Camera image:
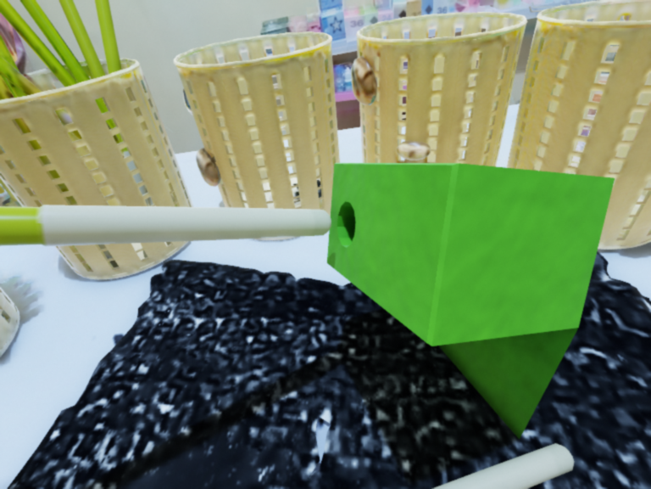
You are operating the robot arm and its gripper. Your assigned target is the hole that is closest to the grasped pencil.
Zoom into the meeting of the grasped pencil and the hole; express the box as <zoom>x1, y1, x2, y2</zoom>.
<zoom>200, 120, 380, 300</zoom>
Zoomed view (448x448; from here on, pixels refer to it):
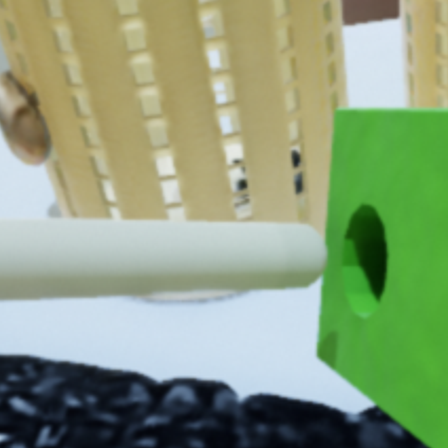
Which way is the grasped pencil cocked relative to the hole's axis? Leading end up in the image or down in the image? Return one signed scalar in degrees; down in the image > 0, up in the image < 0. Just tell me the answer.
-1
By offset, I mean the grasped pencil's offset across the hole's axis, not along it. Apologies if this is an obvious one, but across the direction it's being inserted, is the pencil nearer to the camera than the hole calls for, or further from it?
further
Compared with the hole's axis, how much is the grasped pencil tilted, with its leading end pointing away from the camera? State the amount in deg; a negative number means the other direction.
+13
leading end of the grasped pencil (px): (315, 255)
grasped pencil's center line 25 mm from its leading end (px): (103, 258)
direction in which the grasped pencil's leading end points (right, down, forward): [0.84, -0.04, 0.54]
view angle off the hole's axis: 67°
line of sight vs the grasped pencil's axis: 57°
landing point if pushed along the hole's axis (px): (350, 256)
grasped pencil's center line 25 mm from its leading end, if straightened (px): (91, 251)
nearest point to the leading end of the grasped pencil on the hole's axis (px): (326, 260)
